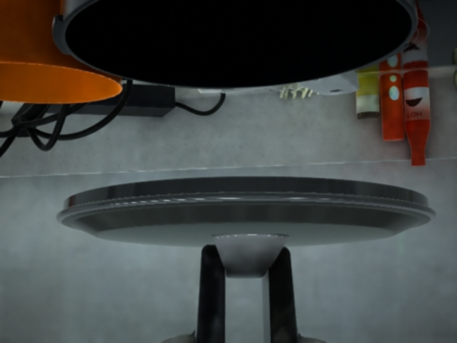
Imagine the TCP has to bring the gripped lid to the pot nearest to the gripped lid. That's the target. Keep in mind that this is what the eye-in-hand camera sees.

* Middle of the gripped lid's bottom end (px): [243, 211]
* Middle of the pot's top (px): [237, 50]
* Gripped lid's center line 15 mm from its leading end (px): [244, 259]
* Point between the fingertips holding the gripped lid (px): [243, 258]
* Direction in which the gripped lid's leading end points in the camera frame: [0.00, -0.98, 0.22]
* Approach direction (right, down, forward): [-0.03, -1.00, 0.05]
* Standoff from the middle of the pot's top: 55 mm
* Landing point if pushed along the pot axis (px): [238, 44]
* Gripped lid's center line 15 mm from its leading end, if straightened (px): [244, 258]
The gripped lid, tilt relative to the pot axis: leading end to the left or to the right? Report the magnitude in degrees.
1° right
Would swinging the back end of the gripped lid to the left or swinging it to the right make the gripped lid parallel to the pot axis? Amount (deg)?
1° right
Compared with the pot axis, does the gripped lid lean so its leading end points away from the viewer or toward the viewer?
Away
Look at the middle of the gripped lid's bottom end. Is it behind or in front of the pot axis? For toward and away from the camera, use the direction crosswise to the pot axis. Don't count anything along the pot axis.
In front
